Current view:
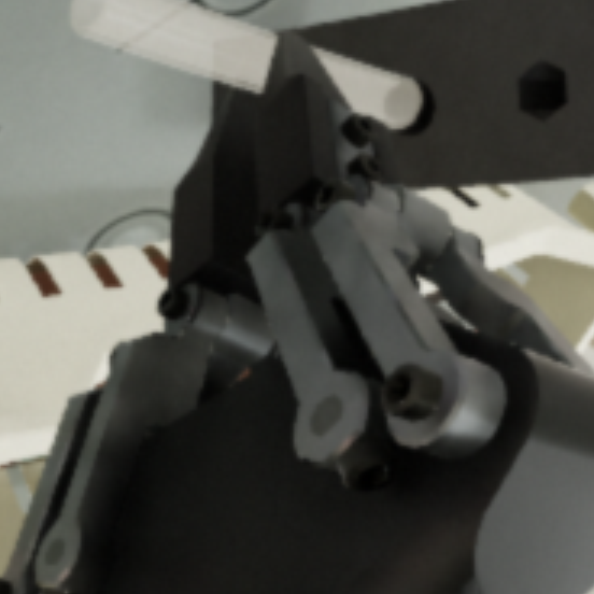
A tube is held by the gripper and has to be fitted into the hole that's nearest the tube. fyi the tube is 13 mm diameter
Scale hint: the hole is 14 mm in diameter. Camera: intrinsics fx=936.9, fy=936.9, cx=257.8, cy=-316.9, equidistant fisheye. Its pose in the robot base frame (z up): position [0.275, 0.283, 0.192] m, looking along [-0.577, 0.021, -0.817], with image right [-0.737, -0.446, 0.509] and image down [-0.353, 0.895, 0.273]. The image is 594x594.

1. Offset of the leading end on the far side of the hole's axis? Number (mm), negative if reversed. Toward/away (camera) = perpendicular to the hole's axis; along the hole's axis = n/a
1.9
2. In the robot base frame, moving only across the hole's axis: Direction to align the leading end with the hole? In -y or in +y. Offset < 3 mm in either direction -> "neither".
neither
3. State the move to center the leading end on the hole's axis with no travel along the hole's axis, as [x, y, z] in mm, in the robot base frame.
[0.0, -0.3, 2.1]
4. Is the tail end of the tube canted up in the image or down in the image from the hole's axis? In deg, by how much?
up, 8°
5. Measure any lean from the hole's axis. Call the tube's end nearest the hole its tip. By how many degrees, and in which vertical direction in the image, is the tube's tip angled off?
8° down
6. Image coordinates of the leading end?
(400, 103)
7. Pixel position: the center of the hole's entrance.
(411, 107)
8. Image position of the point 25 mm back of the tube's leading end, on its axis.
(328, 82)
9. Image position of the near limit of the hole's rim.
(434, 108)
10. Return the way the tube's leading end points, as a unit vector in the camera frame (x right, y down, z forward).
[0.72, 0.48, 0.51]
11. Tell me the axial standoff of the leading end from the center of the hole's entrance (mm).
2.0 mm
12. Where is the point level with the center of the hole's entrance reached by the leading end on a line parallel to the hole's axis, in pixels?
(405, 103)
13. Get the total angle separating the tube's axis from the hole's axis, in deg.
8°
